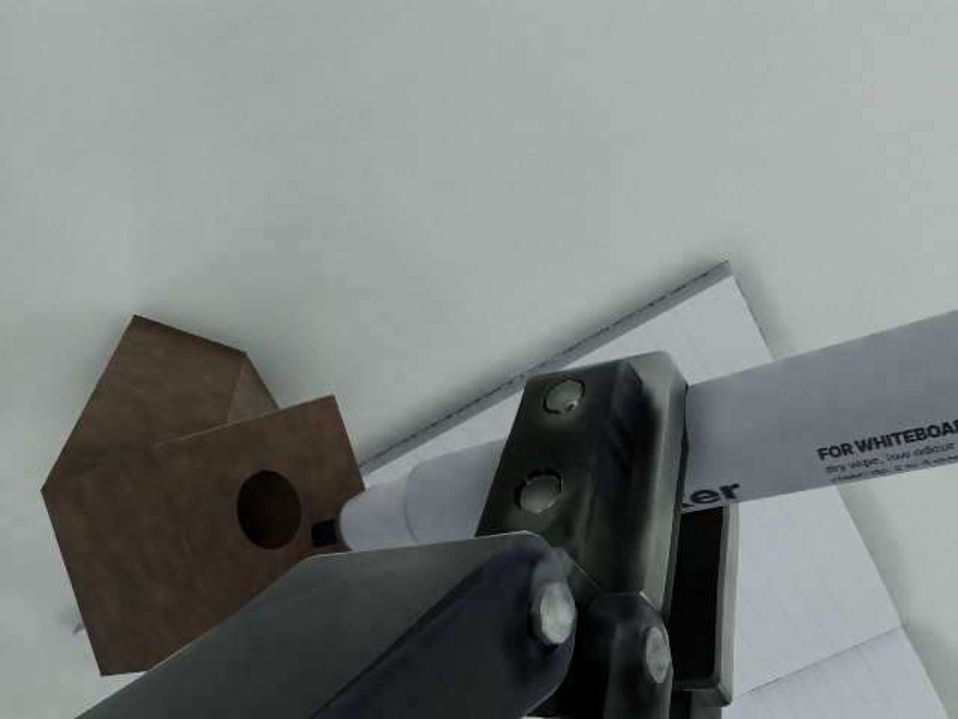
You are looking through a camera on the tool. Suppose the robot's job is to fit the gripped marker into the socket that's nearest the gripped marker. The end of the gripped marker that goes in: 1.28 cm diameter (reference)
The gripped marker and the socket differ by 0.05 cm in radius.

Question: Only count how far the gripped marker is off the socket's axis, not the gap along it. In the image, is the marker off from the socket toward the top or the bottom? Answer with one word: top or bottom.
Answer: bottom
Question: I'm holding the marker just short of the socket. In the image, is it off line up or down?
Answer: down
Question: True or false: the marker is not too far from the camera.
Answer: False
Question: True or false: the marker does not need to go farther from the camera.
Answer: True
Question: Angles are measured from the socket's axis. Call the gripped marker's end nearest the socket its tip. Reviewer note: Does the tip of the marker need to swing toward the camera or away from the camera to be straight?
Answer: The tip needs to swing 6° away from the camera.
